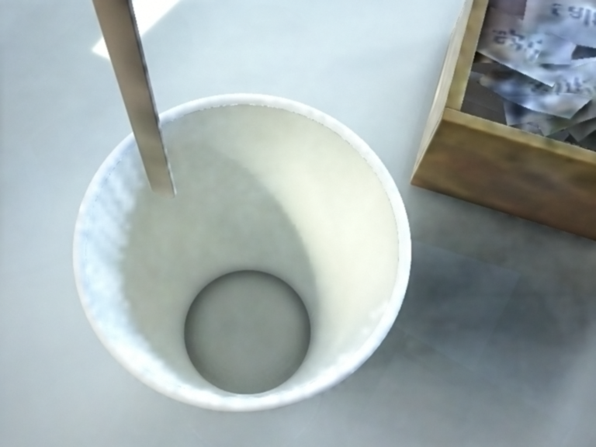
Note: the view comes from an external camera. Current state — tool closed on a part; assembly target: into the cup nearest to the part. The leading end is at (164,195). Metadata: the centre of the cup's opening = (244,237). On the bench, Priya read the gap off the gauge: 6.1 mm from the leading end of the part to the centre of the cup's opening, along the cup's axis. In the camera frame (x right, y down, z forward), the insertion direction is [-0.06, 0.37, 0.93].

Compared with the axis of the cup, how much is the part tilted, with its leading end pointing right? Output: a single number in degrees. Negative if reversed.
0
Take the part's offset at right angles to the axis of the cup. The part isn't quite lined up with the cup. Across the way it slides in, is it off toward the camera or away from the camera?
away
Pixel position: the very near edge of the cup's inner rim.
(274,396)
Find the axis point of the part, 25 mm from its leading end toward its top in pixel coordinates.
(152,149)
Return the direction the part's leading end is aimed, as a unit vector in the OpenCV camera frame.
[-0.07, 0.37, 0.93]
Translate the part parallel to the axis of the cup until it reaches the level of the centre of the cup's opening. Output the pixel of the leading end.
(167,204)
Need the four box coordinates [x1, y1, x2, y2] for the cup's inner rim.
[82, 99, 400, 399]
